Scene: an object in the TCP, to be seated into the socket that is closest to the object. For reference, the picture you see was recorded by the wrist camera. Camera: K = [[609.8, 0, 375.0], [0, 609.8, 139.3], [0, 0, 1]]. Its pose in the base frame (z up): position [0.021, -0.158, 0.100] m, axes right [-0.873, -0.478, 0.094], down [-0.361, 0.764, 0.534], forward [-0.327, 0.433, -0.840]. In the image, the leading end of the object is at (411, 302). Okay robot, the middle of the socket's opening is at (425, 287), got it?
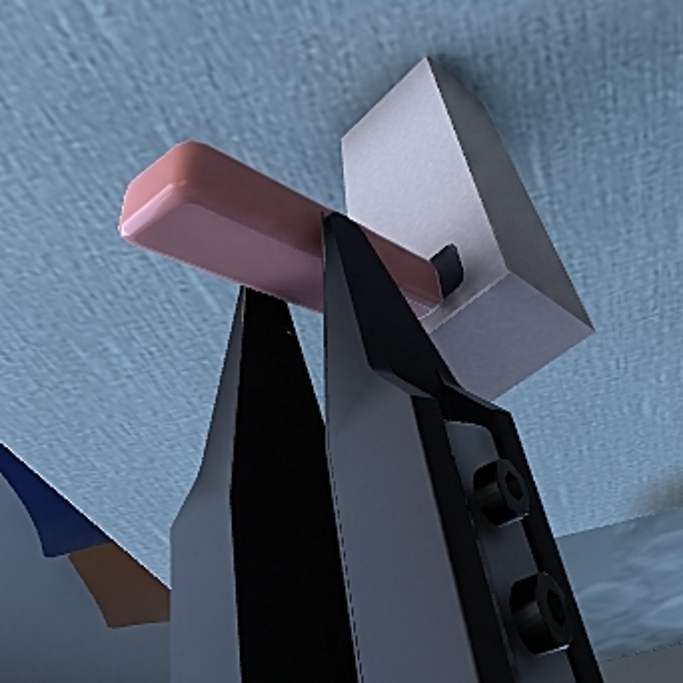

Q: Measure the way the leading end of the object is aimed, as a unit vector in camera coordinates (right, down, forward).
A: [0.65, 0.44, 0.62]
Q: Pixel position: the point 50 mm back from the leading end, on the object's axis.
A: (193, 205)
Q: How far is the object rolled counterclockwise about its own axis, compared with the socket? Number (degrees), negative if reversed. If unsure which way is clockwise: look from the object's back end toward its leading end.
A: -11.0
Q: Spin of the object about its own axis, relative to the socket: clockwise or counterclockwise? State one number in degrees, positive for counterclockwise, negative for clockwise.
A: -11.0
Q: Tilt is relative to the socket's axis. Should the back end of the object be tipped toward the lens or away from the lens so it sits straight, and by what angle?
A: Away from the lens, 12.3°
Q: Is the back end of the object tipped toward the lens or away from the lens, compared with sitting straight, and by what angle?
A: Toward the lens, 12.3°
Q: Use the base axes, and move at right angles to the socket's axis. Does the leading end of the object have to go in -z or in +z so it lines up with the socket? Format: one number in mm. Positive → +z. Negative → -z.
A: -3
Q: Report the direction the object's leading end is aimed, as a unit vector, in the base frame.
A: [-0.93, 0.29, -0.22]
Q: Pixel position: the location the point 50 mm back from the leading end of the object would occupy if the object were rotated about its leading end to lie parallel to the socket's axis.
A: (189, 166)
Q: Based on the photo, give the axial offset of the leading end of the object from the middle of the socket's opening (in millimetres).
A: 1 mm
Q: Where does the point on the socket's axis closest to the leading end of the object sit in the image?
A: (420, 283)
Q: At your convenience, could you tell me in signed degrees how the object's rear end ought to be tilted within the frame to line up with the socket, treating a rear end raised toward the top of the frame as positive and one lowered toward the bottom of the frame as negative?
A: +4.7°
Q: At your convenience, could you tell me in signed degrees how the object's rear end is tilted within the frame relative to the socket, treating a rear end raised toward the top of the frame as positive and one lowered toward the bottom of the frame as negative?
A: -4.7°
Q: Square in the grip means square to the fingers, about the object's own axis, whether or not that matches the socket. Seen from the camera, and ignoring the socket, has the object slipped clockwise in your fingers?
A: Yes
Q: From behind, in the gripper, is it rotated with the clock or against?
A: with
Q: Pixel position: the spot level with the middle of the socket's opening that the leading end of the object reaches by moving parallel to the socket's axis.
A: (416, 305)
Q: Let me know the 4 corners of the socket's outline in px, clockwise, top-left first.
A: (389, 292), (454, 239), (466, 280), (395, 336)
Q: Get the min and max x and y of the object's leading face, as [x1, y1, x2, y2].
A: [378, 265, 448, 339]
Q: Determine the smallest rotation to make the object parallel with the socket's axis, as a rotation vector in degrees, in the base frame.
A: [3, 12, 3]
